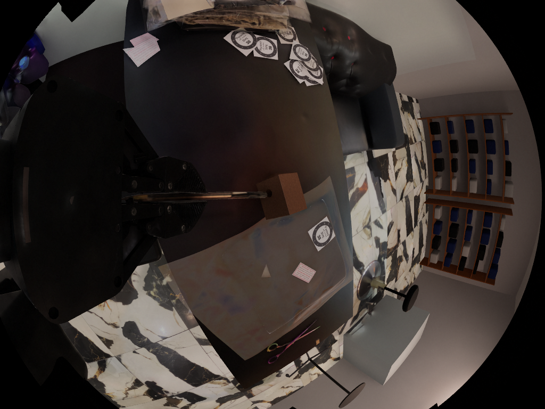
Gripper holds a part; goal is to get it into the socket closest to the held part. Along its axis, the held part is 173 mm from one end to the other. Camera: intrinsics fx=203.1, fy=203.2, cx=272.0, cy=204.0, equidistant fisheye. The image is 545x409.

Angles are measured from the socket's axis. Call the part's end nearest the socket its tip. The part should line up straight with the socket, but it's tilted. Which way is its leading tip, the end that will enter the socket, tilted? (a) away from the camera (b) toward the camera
b
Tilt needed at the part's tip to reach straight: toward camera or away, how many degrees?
Away, 7.4°
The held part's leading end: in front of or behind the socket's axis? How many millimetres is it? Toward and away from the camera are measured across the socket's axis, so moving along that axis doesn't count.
2 mm in front
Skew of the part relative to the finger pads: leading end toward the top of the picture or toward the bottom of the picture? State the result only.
up
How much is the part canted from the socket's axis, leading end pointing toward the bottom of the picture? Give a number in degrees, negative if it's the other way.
8.7
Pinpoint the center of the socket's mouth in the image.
(268, 193)
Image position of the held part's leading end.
(266, 194)
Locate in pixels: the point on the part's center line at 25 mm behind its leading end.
(249, 194)
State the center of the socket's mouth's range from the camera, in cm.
26.8 cm
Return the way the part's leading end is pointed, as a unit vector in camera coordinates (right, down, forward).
[0.76, -0.05, 0.65]
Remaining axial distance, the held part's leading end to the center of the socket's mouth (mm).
8 mm
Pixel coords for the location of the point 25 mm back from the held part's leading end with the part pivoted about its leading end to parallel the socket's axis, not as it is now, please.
(252, 197)
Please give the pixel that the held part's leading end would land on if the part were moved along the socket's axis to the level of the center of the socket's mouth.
(270, 193)
